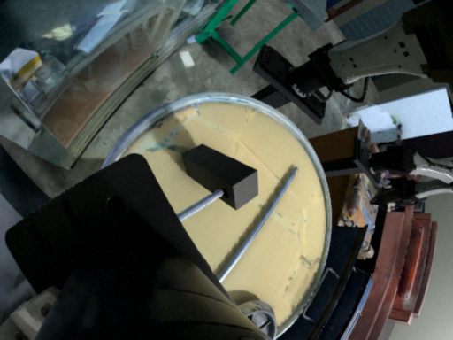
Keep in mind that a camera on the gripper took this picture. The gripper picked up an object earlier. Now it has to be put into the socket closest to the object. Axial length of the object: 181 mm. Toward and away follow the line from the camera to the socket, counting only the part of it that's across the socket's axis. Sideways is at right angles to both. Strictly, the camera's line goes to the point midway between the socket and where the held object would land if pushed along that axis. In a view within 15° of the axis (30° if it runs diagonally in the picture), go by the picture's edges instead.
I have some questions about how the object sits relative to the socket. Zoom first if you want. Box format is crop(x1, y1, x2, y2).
crop(160, 160, 260, 260)
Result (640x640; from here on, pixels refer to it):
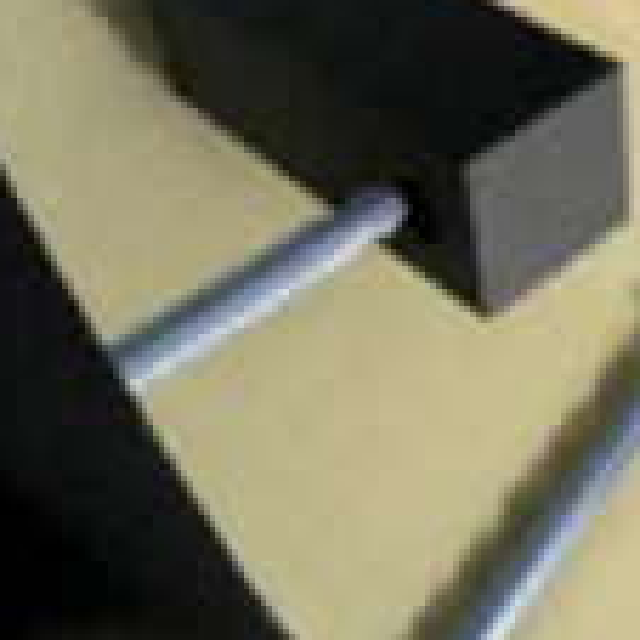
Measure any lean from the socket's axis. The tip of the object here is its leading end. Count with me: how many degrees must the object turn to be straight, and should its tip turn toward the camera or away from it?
6.6 degrees, away from the camera.
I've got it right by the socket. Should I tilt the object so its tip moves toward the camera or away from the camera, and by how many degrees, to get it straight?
Tip away from the camera, 6.6°
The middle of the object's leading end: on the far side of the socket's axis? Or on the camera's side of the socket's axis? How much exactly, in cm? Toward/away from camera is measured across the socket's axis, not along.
Camera's side, 0.3 cm
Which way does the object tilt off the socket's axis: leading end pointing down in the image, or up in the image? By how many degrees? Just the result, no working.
Up, 0.2 degrees
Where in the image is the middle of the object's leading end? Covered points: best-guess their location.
[394, 200]
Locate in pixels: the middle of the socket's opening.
[414, 207]
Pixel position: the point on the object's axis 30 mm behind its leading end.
[208, 317]
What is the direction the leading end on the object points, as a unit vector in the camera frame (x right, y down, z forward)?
[0.79, -0.47, 0.39]
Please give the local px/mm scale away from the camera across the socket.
3.1
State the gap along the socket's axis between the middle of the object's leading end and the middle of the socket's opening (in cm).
0.3 cm
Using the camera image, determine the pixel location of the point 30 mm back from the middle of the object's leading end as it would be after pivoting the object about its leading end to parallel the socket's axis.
[213, 313]
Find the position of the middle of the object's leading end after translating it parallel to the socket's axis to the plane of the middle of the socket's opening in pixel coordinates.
[412, 189]
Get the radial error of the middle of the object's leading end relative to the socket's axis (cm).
0.3 cm
